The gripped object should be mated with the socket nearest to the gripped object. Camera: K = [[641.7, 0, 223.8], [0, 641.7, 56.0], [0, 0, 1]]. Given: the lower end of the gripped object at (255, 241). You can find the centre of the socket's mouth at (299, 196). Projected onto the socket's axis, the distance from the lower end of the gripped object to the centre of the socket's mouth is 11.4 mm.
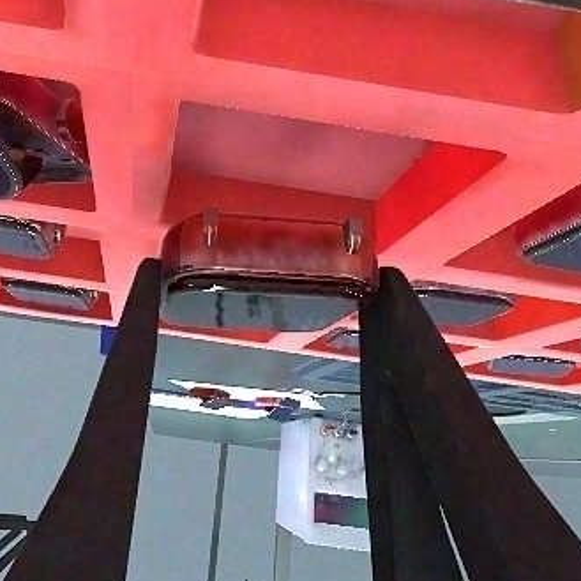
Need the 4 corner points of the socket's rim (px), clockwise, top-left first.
(171, 99), (515, 155), (379, 257), (157, 224)
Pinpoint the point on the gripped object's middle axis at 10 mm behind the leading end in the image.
(255, 296)
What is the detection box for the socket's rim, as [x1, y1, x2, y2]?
[157, 99, 515, 257]
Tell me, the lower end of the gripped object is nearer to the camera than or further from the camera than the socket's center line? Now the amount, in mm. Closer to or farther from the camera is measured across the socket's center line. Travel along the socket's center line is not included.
5 mm nearer
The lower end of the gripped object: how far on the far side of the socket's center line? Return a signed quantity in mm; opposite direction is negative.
-5
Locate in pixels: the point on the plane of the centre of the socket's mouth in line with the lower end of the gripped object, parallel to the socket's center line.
(261, 183)
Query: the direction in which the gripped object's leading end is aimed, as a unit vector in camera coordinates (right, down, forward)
[0.03, -0.84, 0.54]
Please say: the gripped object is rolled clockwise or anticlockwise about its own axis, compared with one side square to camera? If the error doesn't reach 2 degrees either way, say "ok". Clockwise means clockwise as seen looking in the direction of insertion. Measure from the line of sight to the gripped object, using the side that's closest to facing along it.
clockwise
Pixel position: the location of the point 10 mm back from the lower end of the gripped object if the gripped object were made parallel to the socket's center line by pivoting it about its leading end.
(250, 296)
